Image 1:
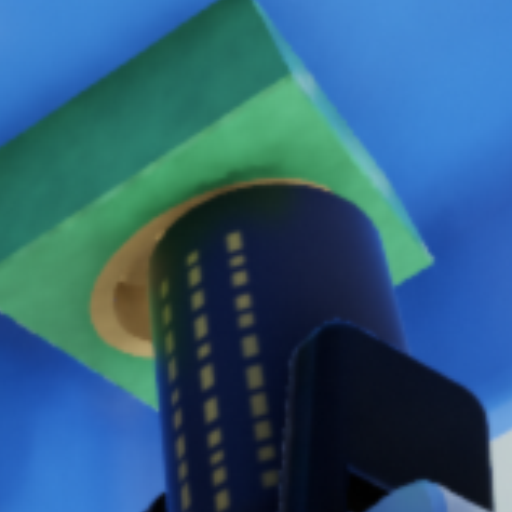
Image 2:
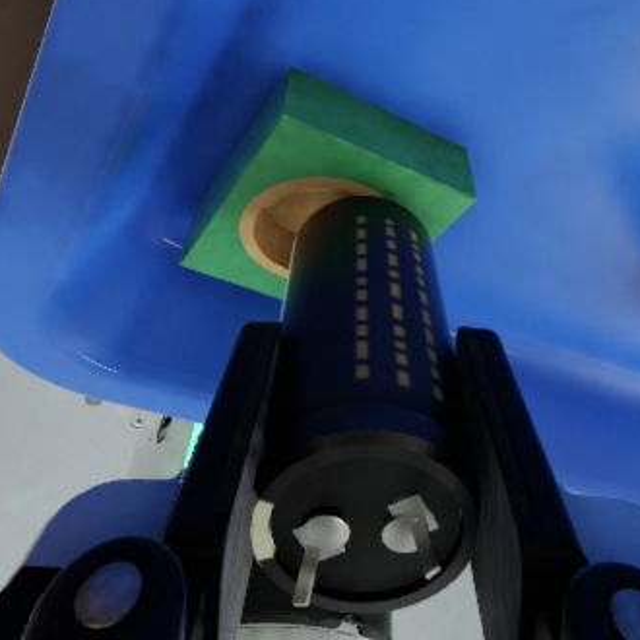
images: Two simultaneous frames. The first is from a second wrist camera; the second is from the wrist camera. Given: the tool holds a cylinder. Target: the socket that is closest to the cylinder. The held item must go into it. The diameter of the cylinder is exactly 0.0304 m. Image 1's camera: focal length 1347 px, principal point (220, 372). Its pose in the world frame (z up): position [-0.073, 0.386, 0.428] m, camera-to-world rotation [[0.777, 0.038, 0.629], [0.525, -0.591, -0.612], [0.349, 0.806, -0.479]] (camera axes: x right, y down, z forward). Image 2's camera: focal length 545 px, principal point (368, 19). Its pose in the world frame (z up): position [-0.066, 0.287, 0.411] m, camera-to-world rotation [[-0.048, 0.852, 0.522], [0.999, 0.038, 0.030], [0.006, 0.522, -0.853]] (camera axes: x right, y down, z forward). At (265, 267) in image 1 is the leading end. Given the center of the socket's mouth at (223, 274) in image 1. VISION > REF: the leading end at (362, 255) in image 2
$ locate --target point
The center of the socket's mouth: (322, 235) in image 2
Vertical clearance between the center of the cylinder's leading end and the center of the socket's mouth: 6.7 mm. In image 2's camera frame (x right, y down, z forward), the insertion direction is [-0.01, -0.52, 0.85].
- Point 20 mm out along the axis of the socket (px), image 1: (278, 394)
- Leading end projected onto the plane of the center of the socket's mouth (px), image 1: (246, 228)
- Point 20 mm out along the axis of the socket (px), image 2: (315, 321)

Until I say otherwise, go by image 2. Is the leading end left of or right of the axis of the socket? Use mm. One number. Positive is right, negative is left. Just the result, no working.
9

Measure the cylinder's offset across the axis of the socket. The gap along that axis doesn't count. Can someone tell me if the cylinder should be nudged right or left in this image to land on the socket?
It should be nudged left.

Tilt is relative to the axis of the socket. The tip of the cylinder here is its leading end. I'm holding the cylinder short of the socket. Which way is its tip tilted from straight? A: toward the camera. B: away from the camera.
B

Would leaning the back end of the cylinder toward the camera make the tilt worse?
Yes
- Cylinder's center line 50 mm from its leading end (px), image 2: (365, 515)

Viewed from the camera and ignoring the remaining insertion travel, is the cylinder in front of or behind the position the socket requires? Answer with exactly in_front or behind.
in_front

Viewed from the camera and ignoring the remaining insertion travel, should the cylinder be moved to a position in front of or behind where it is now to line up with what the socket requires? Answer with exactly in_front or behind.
behind
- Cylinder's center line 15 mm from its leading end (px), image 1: (280, 355)
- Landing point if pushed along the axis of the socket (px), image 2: (362, 229)
